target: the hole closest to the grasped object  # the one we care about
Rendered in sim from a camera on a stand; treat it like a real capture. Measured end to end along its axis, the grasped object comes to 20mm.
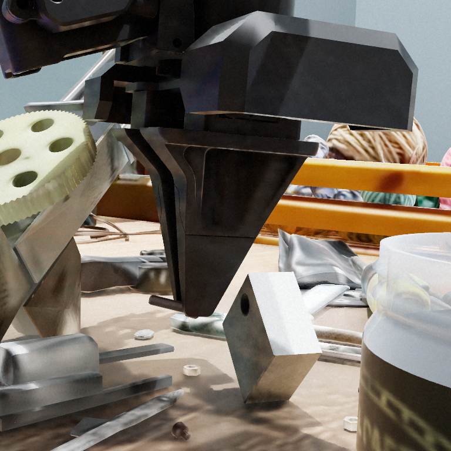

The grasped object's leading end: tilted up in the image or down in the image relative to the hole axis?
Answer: down

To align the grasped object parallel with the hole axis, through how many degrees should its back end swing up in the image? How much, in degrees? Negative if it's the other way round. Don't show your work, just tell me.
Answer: -15
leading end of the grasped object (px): [198, 311]
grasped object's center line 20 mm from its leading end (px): [150, 299]
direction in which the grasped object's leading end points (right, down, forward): [0.91, 0.25, 0.34]
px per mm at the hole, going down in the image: 2.5
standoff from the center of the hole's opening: 19.6 mm
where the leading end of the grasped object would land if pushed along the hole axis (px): [244, 309]
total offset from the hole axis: 1.8 mm
